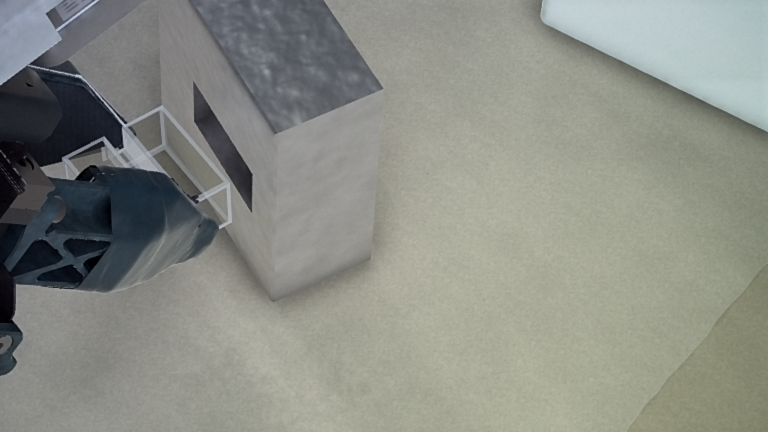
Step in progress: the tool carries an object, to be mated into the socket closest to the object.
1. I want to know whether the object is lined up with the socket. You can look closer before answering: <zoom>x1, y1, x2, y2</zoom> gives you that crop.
<zoom>100, 50, 330, 280</zoom>
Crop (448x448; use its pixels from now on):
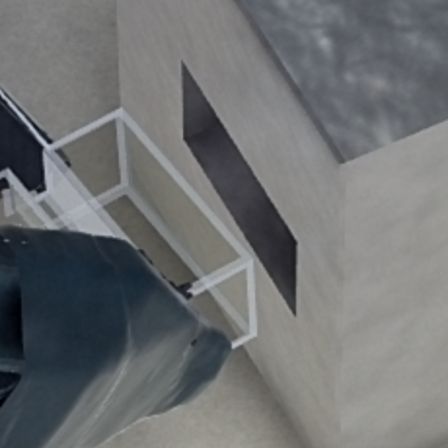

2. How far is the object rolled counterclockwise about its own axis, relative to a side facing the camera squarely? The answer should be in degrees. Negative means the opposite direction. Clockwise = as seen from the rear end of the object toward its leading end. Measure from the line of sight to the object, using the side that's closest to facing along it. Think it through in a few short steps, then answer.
Across its leading end, its midline runs from x=125, y=146 to x=255, y=297
Square to the camera, that would run from x=133, y=116 to x=245, y=325
So it's rolled about 35° counterclockwise
Answer: +35

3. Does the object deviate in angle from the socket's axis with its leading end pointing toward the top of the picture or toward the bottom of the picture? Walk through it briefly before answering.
Leading end at x=189, y=221
10 mm back along its center line: x=120, y=258
If it were straight, that would be at x=115, y=252
The difference has a component of 7.4 px toward the bottom of the picture
At about 8.27 px/mm, that's 7.4 / 8.27 = 0.9 mm
Its rear end leans asin(0.9 / 10) = 5° that way, so its leading end points toward the top of the picture
Answer: Up

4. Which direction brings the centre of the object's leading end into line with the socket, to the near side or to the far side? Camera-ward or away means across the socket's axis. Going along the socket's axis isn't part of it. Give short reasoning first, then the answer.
Leading end at x=189, y=221, socket at x=238, y=189
Gap along the axis ≈ 6.3 mm
Pushed straight in, it lands at x=235, y=201
Its miss has a component of 8.0 px to the far side
Scale that way ≈ 2.16 px/mm
Offset = 8.0 / 2.16 = 3.7 mm
Answer: Near side

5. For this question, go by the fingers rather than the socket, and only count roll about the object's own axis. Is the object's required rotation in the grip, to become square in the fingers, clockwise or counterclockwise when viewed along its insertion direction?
Clockwise

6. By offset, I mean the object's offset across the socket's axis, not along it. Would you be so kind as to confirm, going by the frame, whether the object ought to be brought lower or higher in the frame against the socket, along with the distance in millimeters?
Higher, 1.3 mm

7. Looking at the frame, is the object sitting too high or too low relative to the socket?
Too low

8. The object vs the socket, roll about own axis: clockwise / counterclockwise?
Counterclockwise

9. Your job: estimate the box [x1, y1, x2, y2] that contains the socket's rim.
[181, 58, 297, 319]

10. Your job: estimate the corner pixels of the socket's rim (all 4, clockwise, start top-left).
x=181, y=58, x=297, y=241, x=296, y=319, x=183, y=138

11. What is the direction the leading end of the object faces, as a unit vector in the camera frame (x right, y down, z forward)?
[0.81, -0.46, 0.36]

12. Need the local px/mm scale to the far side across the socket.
2.2
